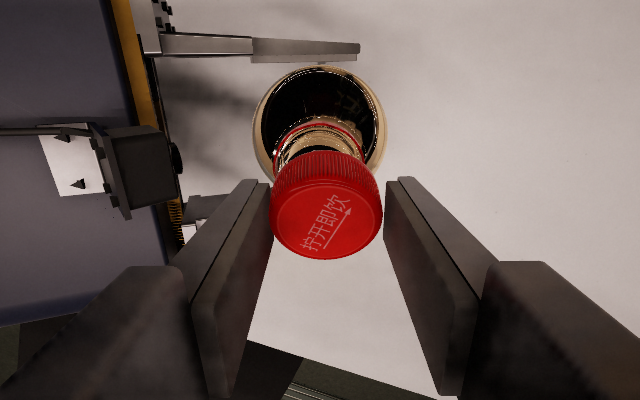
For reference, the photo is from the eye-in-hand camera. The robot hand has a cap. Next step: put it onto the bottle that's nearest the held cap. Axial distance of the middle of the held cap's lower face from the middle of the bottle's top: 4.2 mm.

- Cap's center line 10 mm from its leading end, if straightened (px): [325, 209]
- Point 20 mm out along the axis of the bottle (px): [318, 210]
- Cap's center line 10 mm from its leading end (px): [325, 218]
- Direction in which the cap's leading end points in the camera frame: [-0.01, -0.62, 0.78]
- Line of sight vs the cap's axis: 38 degrees
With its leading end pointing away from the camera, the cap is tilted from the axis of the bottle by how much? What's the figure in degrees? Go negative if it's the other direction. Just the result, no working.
-16
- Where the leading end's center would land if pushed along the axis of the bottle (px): [324, 189]
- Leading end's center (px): [324, 195]
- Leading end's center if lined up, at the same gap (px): [318, 186]
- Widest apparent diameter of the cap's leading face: 105 px
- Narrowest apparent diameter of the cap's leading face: 83 px
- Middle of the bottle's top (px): [318, 181]
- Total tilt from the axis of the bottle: 16 degrees
